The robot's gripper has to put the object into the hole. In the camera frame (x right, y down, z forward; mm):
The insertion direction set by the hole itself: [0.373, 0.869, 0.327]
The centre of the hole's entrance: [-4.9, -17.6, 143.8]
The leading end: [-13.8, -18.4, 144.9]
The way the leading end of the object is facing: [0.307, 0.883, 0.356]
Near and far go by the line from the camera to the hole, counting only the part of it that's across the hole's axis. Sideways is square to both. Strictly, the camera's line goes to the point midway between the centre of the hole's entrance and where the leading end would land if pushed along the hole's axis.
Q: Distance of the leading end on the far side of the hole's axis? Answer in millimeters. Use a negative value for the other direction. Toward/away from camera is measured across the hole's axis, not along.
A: 3

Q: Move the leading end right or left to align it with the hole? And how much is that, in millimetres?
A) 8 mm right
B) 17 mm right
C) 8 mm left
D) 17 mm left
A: A

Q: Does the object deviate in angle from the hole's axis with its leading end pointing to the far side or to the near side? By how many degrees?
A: 2° to the far side

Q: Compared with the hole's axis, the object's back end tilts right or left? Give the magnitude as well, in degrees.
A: 4° right
